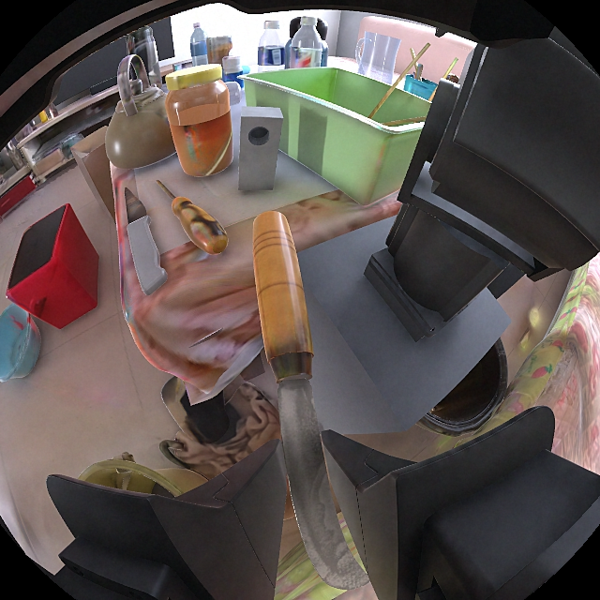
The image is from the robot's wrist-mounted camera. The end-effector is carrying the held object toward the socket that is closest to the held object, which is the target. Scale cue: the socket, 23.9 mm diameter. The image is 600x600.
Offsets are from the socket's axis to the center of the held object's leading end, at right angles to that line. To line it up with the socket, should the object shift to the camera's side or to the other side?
the other side
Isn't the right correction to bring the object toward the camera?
No
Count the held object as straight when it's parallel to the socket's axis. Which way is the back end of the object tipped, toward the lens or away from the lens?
Toward the lens
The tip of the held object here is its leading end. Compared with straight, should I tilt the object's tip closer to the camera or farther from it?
Closer to the camera.
